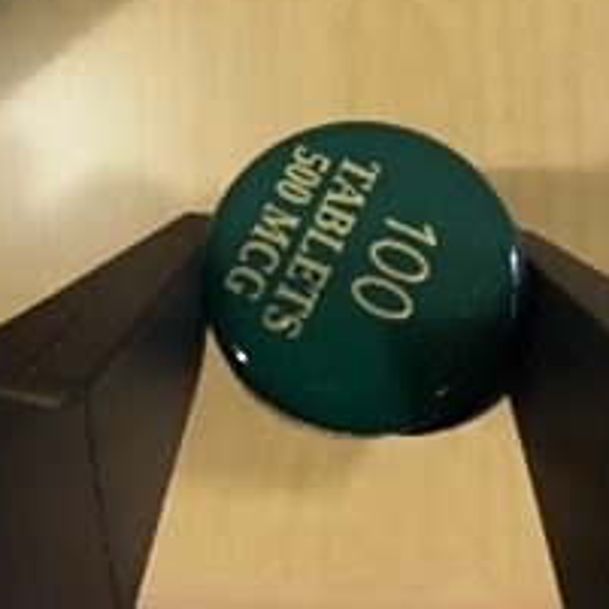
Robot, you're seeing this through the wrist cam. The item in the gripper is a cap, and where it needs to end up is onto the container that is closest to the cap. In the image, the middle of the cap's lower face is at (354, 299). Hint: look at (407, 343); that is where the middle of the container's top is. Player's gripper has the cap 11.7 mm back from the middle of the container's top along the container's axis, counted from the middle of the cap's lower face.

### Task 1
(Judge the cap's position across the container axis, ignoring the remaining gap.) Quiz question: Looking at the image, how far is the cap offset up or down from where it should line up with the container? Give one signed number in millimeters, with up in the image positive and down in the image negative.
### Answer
+9.1 mm
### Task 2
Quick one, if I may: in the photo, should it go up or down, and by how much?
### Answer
Down, 9.1 mm
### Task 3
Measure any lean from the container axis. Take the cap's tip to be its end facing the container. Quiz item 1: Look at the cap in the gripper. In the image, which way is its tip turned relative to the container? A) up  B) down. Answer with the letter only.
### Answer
B
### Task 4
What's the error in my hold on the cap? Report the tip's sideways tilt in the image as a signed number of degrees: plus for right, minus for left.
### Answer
-10°
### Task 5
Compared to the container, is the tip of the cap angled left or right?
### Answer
Left.
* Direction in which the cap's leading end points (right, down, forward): [-0.02, 0.41, 0.91]
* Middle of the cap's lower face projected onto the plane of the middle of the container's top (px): (361, 285)
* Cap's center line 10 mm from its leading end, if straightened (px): (347, 314)
